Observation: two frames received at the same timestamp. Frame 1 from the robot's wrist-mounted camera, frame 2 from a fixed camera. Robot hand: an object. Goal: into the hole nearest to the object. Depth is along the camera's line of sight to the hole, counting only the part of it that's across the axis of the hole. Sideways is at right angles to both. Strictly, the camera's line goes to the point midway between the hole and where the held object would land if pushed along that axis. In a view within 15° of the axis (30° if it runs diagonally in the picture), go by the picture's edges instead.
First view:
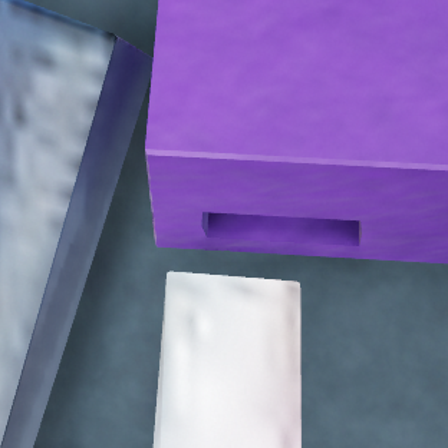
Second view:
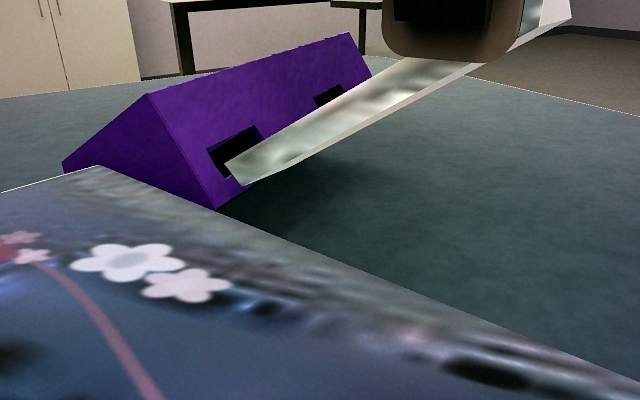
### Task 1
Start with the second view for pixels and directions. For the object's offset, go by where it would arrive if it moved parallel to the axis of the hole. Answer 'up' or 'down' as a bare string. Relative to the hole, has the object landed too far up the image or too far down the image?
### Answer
down

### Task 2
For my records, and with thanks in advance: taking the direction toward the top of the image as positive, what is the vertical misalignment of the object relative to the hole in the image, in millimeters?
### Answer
-6 mm

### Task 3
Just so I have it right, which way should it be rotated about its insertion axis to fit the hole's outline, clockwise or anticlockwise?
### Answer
Anticlockwise

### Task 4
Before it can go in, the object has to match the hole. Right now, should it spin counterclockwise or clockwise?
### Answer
counterclockwise

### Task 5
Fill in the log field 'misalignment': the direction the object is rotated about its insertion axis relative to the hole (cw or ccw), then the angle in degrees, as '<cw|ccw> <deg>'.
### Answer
cw 7

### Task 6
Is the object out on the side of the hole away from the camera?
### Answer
No
